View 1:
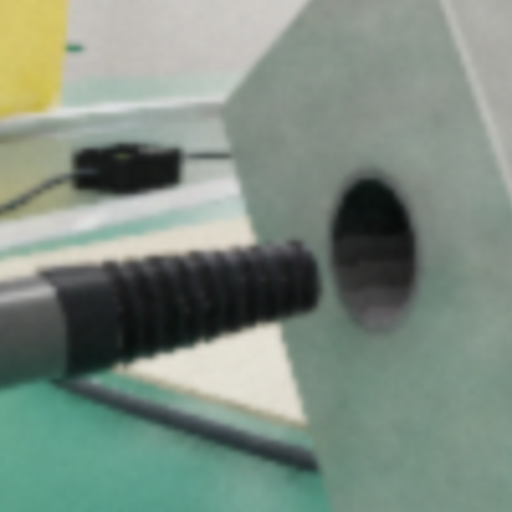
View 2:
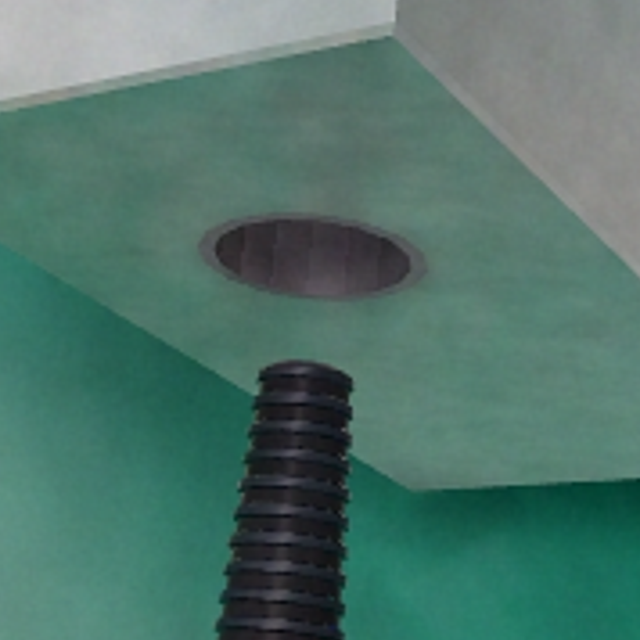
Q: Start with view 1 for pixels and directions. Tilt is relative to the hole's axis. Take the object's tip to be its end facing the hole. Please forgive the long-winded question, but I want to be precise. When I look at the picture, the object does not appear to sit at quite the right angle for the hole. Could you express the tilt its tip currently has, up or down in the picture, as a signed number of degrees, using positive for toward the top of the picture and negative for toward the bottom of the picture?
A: +4.5°

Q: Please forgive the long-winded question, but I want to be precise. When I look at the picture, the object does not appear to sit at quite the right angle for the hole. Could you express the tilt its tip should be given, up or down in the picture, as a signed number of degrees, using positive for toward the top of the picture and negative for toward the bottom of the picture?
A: -4.5°

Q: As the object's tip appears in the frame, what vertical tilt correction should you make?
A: Tip tilted down

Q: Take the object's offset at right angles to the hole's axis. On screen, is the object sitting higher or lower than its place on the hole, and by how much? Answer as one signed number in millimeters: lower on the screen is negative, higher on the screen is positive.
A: -2.0 mm

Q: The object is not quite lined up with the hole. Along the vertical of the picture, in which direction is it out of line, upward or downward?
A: Downward
